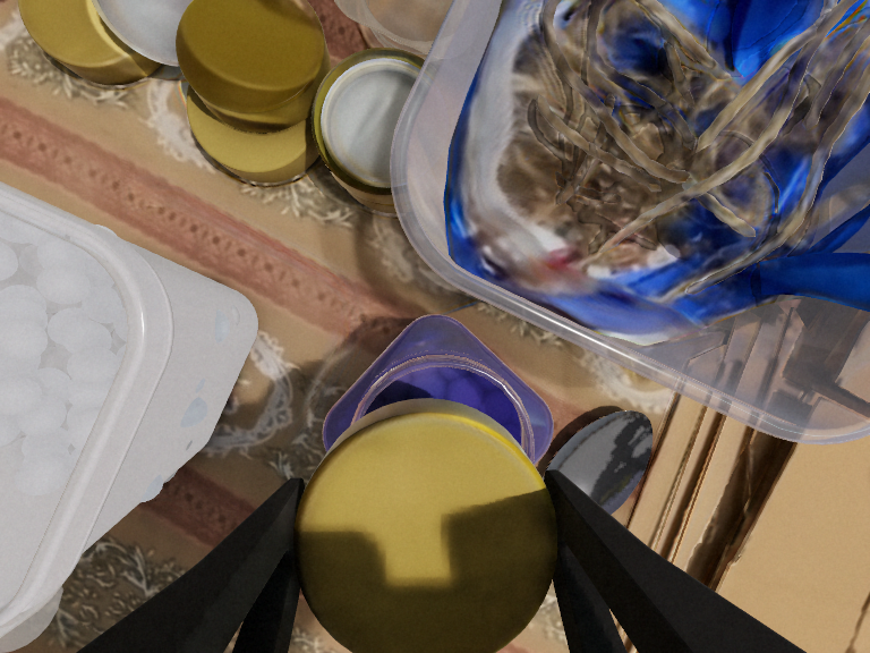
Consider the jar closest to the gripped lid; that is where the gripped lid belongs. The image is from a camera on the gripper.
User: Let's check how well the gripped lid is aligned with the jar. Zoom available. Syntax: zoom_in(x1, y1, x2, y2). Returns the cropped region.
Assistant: zoom_in(230, 233, 650, 653)
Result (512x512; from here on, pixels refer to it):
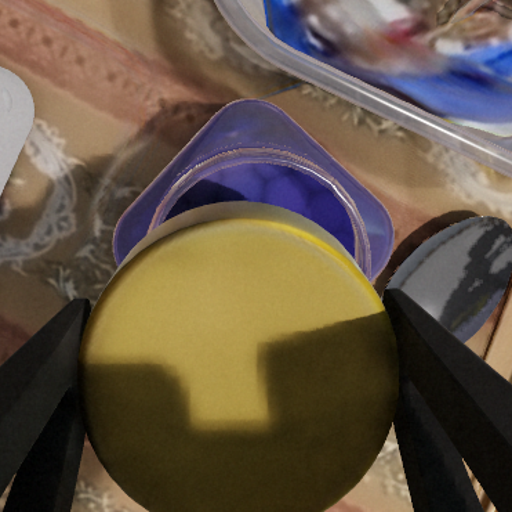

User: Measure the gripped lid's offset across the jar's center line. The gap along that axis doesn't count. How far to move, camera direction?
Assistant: 10.0 mm toward the camera.

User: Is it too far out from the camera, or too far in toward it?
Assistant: Too far out from the camera, 10.0 mm.

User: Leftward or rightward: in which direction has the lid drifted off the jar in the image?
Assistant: Leftward

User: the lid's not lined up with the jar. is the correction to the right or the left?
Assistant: to the right

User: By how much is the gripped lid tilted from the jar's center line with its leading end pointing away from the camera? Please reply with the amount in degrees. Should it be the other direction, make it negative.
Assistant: -1

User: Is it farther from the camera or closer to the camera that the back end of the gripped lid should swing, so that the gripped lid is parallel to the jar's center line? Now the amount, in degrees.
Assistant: Closer, 1°

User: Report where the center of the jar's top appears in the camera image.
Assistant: (258, 268)

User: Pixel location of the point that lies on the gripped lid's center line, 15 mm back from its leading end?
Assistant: (239, 380)

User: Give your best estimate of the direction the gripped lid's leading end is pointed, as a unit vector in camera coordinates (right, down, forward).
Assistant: [-0.02, -0.04, 1.00]

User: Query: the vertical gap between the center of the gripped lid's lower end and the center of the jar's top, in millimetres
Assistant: 13.4 mm

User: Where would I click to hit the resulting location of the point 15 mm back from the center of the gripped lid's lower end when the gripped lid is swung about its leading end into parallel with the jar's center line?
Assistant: (239, 379)

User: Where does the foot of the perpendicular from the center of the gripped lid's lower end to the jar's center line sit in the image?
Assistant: (261, 289)

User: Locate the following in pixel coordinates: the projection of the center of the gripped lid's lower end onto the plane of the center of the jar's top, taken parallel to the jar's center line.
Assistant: (238, 314)

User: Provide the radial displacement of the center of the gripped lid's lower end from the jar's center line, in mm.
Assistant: 11.3 mm
